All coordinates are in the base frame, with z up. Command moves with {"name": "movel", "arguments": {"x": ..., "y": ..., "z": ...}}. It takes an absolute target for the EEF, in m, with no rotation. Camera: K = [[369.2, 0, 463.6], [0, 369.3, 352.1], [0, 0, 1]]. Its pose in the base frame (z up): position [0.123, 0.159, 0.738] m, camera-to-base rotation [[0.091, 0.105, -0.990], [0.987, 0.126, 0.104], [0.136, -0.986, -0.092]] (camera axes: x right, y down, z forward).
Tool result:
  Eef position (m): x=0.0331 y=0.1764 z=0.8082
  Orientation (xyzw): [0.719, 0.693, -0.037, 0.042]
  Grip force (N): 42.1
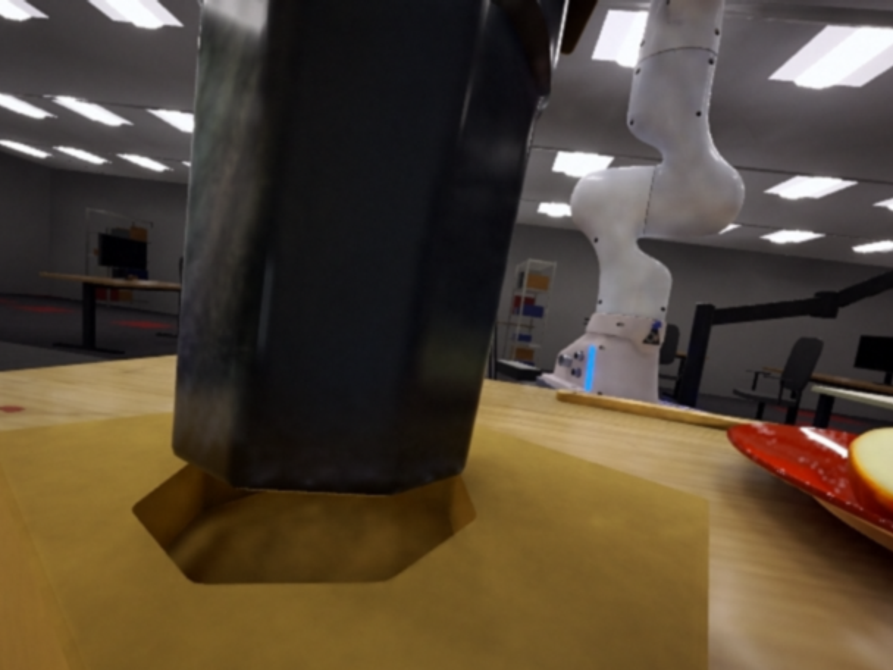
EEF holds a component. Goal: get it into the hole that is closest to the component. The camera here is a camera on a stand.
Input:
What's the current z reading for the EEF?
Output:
0.8082 m

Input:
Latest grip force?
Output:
42.1 N

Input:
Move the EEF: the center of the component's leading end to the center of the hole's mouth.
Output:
{"name": "movel", "arguments": {"x": 0.0371, "y": 0.1767, "z": 0.8039}}

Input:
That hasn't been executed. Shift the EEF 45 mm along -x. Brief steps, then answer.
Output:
Now at x=0.0331 y=0.1764 z=0.8082
Move by x=-0.0450 y=0.0000 z=0.0000
x: 0.0331 - 0.0450 = -0.0119
y: 0.1764 + 0.0000 = 0.1764
z: 0.8082 + 0.0000 = 0.8082
Answer: {"name": "movel", "arguments": {"x": -0.0119, "y": 0.1764, "z": 0.8082}}
